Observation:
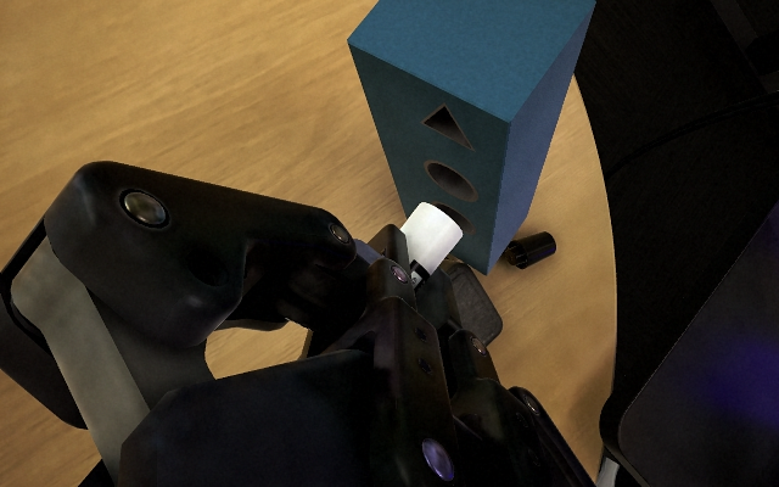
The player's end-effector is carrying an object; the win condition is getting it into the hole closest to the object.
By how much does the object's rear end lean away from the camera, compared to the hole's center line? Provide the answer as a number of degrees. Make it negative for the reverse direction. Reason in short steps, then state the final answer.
If it were straight, the object would be seen about 74° from end-on
It's seen about 76° from end-on
Its rear end leans 76 - 74 = 2° away from the camera, so its leading end points toward the camera
So: 2
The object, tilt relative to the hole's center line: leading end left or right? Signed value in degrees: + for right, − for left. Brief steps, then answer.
Leading end at [441, 218]
10 mm back along its center line: [423, 241]
If it were straight, that would be at [425, 242]
The difference has a component of 1.5 px left
At about 2.97 px/mm, that's 1.5 / 2.97 = 0.5 mm
Its rear end leans asin(0.5 / 10) = 3° that way, so its leading end points right
So: 3
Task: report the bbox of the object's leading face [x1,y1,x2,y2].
[420, 201, 463, 235]
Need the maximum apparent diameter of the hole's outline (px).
55 px
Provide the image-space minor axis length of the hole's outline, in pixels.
20 px
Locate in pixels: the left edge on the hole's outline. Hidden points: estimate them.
[427, 165]
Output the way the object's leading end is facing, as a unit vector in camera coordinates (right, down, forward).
[0.62, -0.77, 0.13]
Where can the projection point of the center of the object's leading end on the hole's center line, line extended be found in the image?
[427, 213]
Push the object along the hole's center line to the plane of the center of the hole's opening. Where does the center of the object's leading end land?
[465, 186]
